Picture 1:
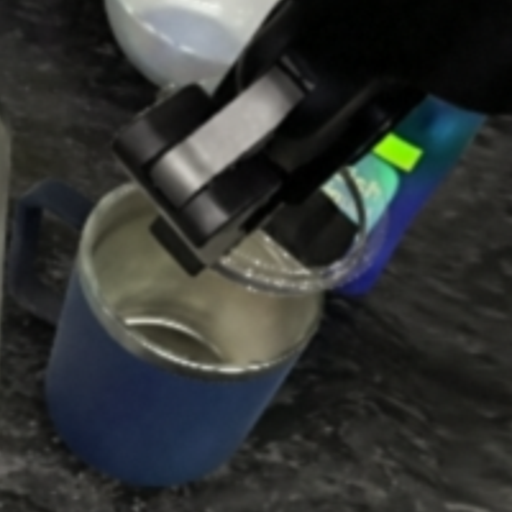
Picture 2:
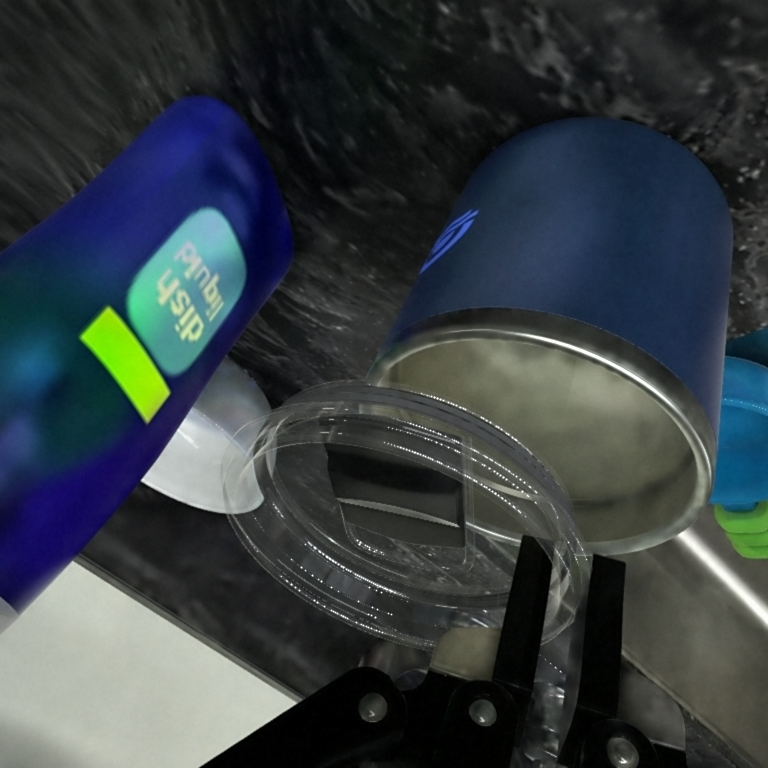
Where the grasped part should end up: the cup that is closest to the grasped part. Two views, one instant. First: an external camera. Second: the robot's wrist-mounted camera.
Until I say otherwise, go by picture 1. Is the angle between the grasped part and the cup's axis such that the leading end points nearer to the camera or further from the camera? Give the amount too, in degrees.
Further, 4 degrees

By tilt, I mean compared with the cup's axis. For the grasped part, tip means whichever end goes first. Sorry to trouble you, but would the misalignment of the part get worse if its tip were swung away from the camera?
Yes

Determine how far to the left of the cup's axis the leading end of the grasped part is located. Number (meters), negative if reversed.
-0.0067

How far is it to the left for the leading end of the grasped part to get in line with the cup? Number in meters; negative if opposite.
0.0067

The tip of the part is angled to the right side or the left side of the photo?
It is angled to the left side.

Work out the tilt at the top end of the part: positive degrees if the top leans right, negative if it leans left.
+4°

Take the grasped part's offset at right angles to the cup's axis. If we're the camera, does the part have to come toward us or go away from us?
toward us

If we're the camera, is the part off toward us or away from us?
away from us

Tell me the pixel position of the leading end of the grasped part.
x=260, y=202

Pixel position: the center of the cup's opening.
x=210, y=265

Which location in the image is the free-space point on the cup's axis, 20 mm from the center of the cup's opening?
x=226, y=230

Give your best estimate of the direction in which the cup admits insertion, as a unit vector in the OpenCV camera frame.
[-0.41, 0.53, 0.74]

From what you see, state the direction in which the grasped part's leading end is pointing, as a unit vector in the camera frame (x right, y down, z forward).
[-0.45, 0.46, 0.76]

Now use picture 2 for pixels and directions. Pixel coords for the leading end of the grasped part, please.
x=411, y=497

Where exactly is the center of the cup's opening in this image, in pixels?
x=519, y=461

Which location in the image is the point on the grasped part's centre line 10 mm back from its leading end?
x=398, y=529

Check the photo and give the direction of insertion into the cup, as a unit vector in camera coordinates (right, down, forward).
[0.36, -0.72, 0.60]

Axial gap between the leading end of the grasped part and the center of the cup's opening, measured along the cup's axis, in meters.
0.0180 m

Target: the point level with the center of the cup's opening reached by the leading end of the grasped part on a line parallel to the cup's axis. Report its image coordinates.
x=433, y=441

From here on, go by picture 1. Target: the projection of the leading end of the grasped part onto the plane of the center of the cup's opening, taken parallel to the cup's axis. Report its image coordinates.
x=245, y=233

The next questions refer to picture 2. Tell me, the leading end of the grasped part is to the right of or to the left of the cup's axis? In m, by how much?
Left, 0.0225 m
